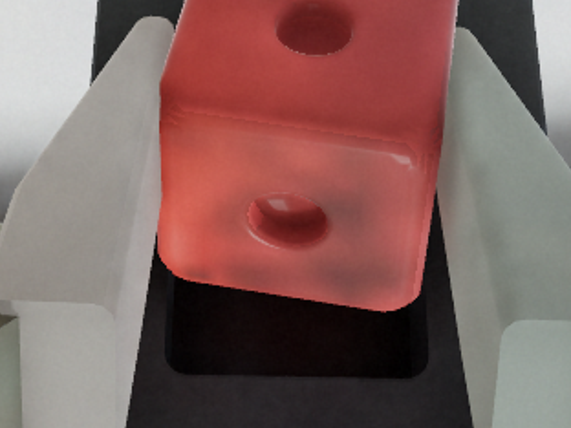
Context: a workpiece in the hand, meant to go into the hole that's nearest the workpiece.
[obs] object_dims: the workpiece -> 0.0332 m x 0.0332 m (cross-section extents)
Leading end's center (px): [303, 202]
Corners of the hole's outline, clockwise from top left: [174, 134], [417, 139], [430, 379], [163, 374]
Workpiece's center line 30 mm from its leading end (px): [313, 43]
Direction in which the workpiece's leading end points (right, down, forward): [-0.02, 0.75, 0.66]
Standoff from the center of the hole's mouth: 5.5 mm
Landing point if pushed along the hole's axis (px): [302, 220]
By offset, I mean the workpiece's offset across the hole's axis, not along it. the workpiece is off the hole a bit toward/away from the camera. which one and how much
away, 4.5 mm
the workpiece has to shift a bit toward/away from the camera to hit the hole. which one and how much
toward, 4.5 mm
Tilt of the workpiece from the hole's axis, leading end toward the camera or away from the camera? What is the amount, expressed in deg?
Toward, 14°
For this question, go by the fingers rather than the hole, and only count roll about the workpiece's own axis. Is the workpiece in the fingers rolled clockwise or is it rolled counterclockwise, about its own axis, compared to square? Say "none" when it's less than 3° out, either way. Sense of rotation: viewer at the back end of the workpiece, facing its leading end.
Clockwise
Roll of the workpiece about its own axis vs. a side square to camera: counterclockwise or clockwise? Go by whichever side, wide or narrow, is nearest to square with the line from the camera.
Clockwise
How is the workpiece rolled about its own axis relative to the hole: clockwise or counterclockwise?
Clockwise
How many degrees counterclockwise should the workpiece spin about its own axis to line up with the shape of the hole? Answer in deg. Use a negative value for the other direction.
10
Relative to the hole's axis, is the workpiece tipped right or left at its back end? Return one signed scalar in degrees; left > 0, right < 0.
1
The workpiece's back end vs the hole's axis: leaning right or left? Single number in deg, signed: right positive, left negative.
-1
